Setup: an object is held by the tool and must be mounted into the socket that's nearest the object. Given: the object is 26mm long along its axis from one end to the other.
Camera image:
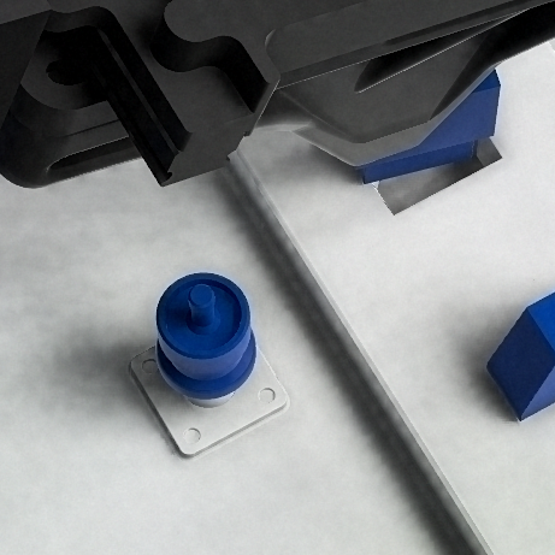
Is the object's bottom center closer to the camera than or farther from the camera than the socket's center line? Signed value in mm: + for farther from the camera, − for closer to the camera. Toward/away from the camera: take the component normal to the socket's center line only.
1.5
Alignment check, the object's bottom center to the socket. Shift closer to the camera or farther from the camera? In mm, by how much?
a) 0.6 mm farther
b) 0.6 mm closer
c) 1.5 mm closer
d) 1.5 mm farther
c
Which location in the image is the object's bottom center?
[410, 147]
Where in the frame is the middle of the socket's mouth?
[430, 159]
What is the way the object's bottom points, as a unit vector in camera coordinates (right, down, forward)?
[-0.03, 0.42, 0.91]
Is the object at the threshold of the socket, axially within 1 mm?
yes
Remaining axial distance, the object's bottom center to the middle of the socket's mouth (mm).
0.5 mm
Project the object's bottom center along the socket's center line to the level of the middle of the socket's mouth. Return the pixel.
[410, 149]
